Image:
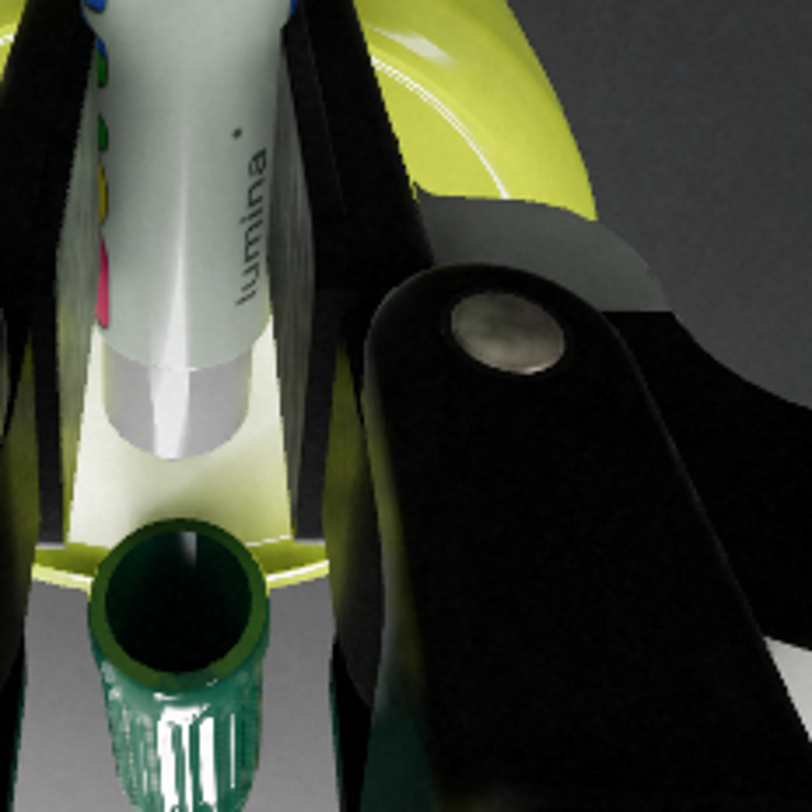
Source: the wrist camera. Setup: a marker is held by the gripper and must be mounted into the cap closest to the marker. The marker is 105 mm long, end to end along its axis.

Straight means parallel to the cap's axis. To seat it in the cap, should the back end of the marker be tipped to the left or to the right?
left

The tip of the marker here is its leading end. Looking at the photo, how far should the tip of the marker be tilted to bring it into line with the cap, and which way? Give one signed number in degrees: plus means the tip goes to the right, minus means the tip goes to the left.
3°
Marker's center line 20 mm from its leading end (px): [178, 292]
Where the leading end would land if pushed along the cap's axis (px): [181, 582]
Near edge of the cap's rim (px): [182, 673]
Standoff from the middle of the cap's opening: 18.8 mm
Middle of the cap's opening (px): [178, 598]
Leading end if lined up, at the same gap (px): [170, 469]

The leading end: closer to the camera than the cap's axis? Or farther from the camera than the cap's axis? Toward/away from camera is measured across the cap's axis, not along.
Farther

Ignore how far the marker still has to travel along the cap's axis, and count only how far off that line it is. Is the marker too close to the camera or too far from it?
Too far
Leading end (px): [173, 453]
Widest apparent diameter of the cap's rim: 147 px
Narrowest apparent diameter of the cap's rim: 140 px
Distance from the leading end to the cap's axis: 1.7 mm
